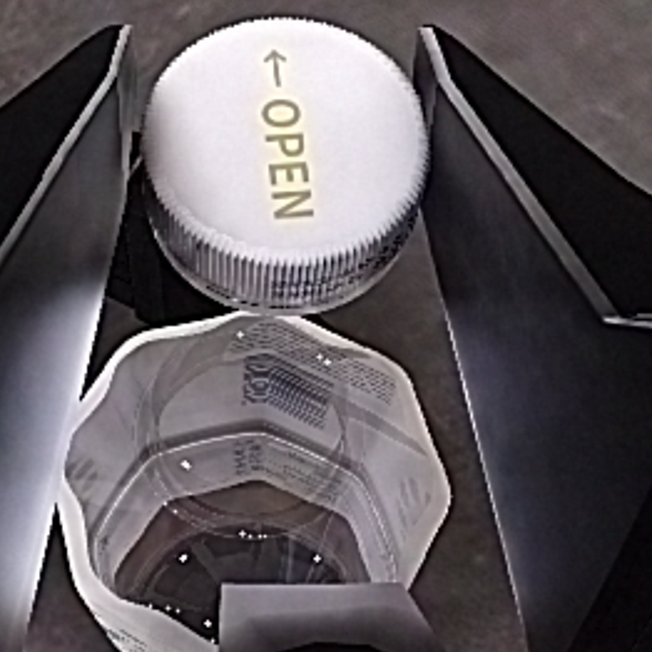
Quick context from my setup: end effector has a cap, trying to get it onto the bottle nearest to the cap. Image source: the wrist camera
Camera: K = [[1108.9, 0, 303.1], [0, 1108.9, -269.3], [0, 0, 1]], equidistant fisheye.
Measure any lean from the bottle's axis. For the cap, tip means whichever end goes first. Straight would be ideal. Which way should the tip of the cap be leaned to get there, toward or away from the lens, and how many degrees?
Toward the lens, 4°
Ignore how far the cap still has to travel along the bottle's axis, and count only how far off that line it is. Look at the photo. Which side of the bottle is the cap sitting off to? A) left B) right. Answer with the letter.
B
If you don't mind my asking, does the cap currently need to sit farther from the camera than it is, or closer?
closer
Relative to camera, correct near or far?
Near
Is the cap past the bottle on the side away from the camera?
Yes
